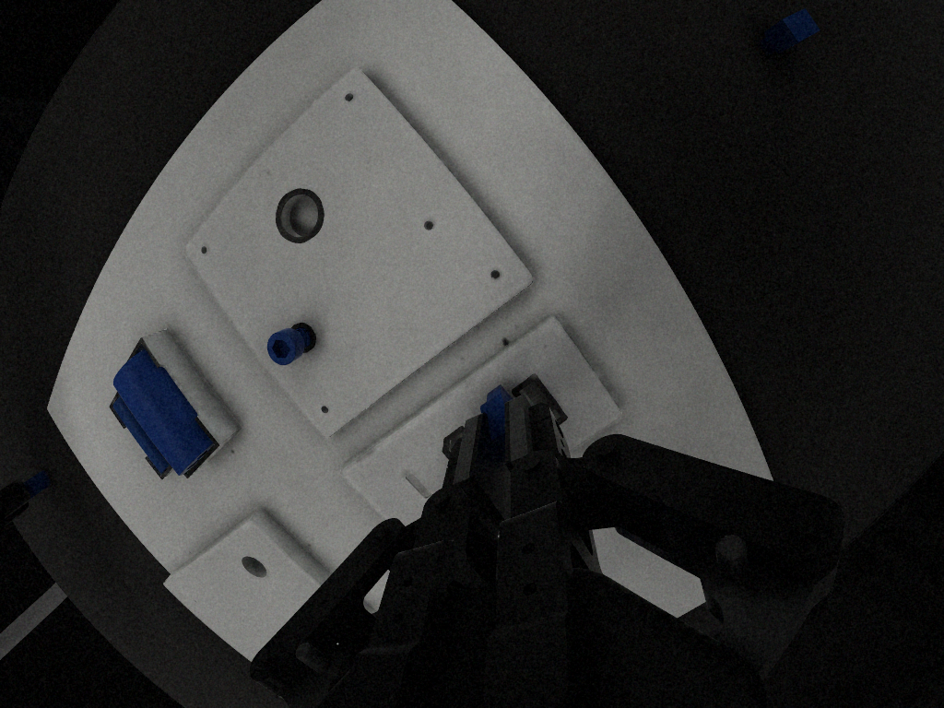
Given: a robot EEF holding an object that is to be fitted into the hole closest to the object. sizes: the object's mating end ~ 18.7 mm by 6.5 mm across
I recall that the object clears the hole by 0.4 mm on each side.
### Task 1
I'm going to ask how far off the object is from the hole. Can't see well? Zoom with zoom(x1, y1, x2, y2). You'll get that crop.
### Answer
zoom(430, 290, 610, 470)
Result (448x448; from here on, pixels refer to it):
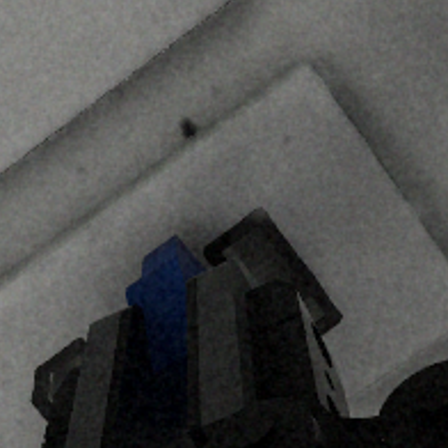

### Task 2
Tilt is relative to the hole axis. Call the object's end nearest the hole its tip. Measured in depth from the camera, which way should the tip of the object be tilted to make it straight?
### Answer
Away from the camera

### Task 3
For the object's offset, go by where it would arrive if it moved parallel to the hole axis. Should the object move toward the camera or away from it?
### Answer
away

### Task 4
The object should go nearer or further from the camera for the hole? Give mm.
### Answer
Further, 2.7 mm.

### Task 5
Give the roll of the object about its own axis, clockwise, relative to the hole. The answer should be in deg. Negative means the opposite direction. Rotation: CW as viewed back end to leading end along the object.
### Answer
-1

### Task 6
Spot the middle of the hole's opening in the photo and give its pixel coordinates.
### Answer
(274,285)

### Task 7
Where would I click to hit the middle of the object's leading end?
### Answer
(196,288)

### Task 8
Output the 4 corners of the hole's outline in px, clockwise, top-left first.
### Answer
(219,252), (258,225), (327,316), (289,342)

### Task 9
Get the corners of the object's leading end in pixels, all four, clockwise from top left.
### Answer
(142,257), (175,234), (248,317), (215,339)

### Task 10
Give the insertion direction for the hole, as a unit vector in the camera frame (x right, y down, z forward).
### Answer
[0.07, -0.27, 0.96]

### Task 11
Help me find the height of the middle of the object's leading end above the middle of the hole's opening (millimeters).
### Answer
3.1

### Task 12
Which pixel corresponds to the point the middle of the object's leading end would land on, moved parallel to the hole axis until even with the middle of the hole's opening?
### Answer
(195,280)
